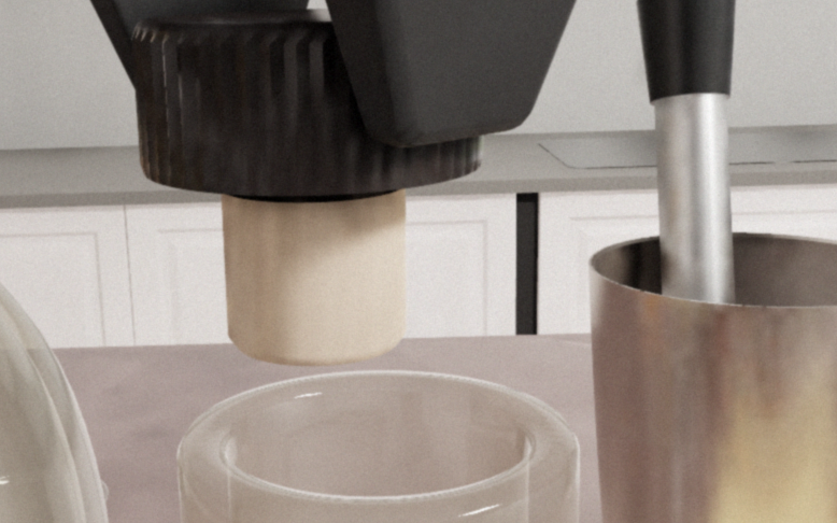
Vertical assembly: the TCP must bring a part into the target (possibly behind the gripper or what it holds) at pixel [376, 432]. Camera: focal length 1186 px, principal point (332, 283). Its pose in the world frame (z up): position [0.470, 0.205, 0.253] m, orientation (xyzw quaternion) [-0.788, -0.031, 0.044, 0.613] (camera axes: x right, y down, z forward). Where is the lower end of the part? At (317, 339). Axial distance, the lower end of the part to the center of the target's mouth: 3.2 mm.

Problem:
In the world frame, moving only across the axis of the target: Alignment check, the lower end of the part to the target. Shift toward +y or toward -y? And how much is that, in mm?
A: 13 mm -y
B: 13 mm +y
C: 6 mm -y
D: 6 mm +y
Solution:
A

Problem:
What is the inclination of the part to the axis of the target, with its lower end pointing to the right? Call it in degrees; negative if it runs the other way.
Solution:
0

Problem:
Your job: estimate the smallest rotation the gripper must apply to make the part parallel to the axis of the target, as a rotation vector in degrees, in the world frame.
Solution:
[-1, 0, 0]

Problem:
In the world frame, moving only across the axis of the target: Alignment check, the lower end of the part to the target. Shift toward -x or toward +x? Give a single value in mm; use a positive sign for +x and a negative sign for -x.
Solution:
6

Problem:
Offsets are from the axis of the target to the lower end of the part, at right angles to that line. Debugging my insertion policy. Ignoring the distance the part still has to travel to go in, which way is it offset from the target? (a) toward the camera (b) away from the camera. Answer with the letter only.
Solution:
b

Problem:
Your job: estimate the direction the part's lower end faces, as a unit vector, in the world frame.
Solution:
[-0.01, 0.01, -1.00]

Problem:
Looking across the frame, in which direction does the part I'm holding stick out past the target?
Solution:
To the left.

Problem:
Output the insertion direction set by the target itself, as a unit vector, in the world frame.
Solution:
[0.00, 0.00, -1.00]

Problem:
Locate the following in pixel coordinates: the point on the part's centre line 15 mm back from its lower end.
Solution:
(312, 167)

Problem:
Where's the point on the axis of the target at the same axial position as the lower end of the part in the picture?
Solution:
(375, 392)

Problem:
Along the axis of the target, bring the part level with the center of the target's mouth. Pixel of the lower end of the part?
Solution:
(318, 374)
